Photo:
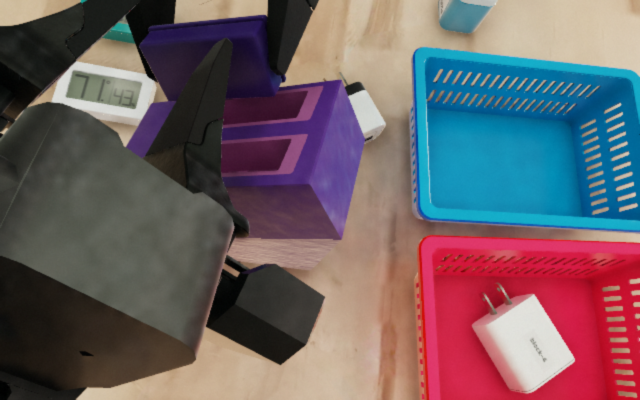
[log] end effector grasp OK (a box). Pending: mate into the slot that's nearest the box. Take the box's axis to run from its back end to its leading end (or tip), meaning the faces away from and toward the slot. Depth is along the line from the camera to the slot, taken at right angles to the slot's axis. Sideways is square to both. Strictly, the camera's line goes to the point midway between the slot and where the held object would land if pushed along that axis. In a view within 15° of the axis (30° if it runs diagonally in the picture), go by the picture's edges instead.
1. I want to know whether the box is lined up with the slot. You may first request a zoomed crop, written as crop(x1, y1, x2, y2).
crop(150, 0, 390, 240)
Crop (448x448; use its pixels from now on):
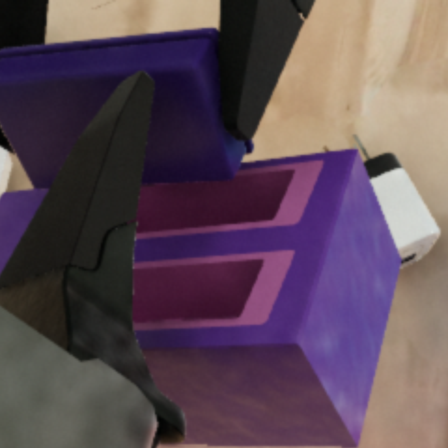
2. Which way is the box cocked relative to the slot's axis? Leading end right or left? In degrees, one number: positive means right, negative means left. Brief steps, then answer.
Leading end at (141, 171)
30 mm back along its center line: (96, 63)
If it were straight, that would be at (79, 73)
The difference has a component of 19.2 px right
At about 4.39 px/mm, that's 19.2 / 4.39 = 4.4 mm
Its back end leans asin(4.4 / 30) = 8° that way, so its leading end points left
=> -8
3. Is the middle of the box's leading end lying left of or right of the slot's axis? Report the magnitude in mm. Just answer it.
4.1 mm left
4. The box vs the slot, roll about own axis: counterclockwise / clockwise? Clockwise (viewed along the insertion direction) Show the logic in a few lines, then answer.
Across its leading end, its midline runs from (44, 176) to (247, 166)
Matched to the slot, that would run from (45, 174) to (246, 169)
So it's rolled about 2° counterclockwise
=> Counterclockwise
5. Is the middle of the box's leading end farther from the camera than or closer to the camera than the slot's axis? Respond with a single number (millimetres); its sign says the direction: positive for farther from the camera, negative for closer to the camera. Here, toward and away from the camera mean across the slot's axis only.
+5.5
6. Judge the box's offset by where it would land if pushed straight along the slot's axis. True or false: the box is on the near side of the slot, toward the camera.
False
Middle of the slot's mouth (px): (181, 205)
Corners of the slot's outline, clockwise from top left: (97, 192), (295, 168), (278, 219), (74, 239)
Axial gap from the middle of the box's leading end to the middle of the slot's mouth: 10.8 mm
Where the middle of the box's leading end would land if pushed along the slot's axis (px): (161, 203)
